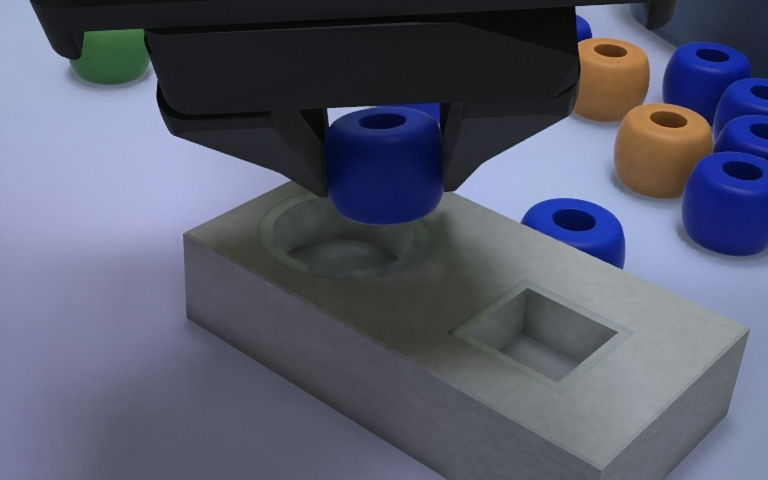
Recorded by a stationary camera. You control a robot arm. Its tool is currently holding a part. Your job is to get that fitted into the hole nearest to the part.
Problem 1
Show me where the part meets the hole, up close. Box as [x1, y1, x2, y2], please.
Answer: [160, 40, 570, 450]
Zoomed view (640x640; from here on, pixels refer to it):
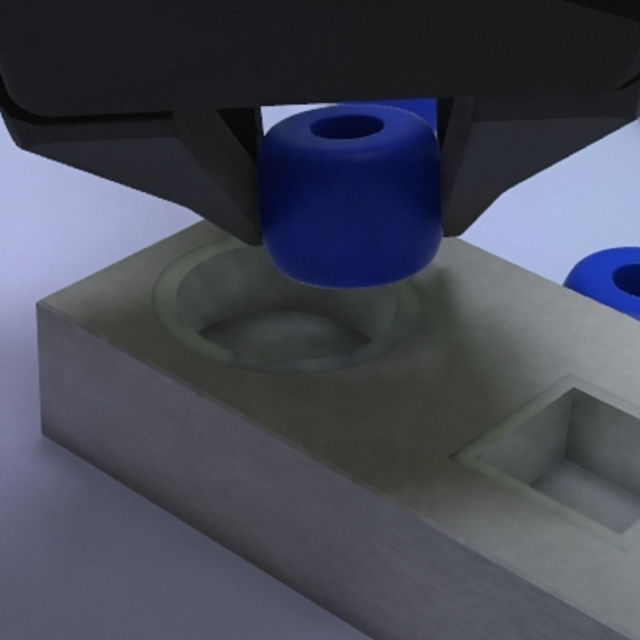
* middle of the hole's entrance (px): x=286, y=298
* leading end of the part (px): x=355, y=261
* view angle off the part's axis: 67°
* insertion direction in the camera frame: [-0.05, 0.84, 0.53]
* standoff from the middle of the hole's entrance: 0.71 cm
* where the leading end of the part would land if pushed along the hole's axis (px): x=352, y=301
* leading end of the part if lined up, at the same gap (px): x=288, y=258
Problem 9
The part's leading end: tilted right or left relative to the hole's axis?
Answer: right
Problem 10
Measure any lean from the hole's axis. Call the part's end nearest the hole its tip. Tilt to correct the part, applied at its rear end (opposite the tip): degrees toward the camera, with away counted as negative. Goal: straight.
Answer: 8°
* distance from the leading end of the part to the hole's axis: 1.00 cm
